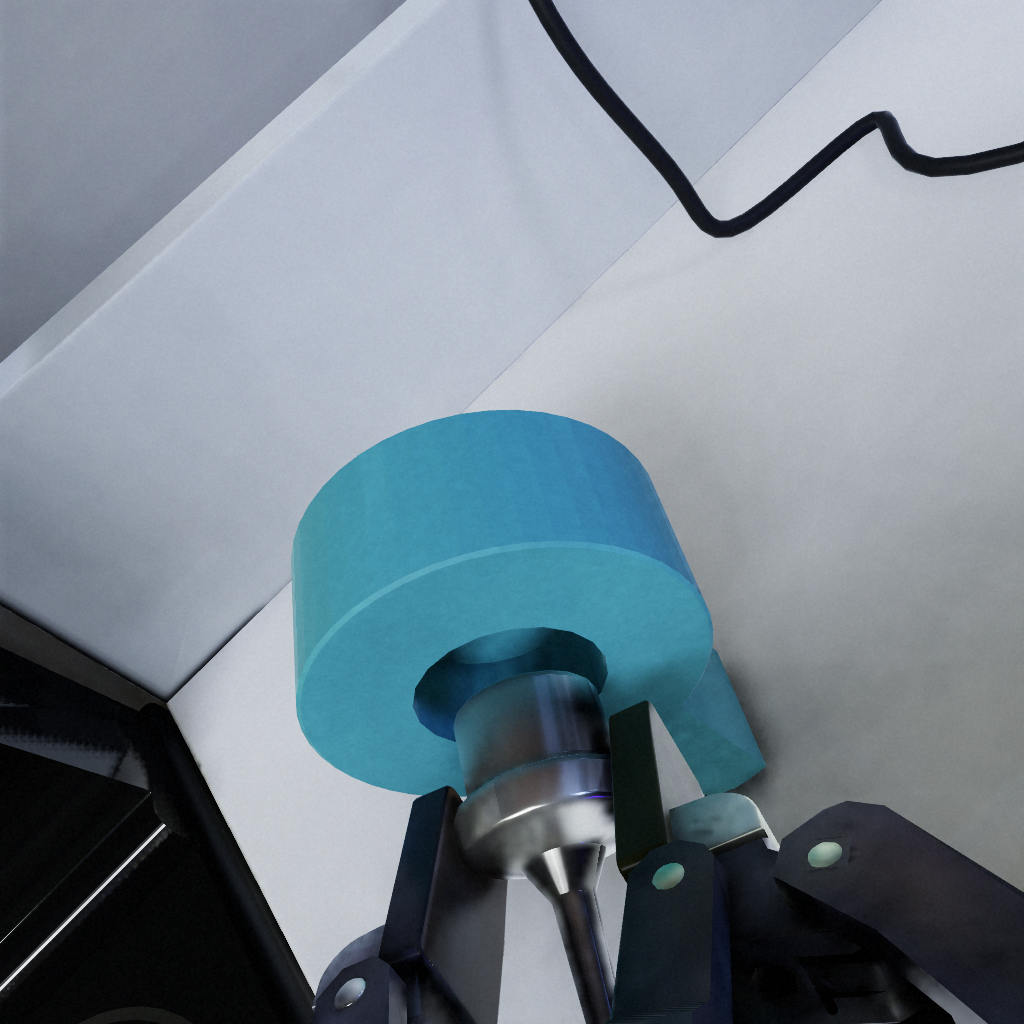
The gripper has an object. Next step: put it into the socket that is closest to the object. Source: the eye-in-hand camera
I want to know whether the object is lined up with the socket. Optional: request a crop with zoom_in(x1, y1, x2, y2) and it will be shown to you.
zoom_in(230, 454, 800, 1024)
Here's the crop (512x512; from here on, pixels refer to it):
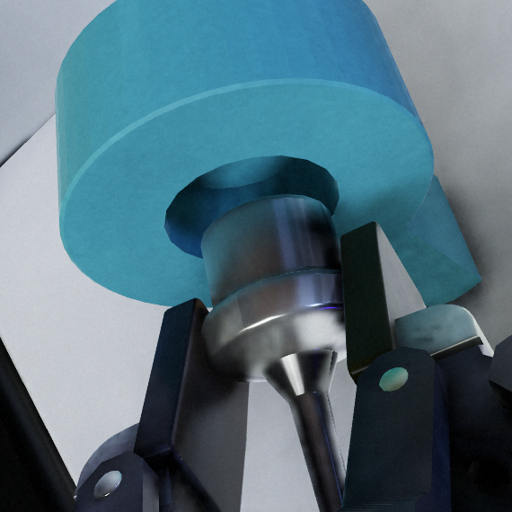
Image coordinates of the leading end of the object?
[264, 226]
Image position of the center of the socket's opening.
[253, 212]
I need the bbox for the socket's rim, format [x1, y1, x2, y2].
[165, 156, 338, 260]
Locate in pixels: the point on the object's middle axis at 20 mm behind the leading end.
[290, 325]
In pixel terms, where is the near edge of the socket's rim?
[240, 159]
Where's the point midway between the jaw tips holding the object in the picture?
[295, 306]
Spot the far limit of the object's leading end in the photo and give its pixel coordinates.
[271, 254]
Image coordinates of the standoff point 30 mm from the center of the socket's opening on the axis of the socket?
[286, 358]
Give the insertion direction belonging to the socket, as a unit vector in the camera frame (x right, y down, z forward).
[-0.19, -0.69, 0.69]
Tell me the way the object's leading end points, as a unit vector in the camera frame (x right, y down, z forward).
[-0.22, -0.75, 0.62]
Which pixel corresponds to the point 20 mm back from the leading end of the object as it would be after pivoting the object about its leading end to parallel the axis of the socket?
[287, 321]
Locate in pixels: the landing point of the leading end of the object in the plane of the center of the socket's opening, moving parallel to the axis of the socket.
[262, 217]
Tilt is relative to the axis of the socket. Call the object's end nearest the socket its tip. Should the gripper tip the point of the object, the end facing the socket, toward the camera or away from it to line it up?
Away from it
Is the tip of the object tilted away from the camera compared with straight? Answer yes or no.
no
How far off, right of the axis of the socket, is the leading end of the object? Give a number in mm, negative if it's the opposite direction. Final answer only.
1.6
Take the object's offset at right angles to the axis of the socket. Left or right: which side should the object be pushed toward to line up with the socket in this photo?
left
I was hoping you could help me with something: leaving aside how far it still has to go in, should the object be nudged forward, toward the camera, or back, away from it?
forward
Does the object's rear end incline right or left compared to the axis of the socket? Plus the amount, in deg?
1 degree right
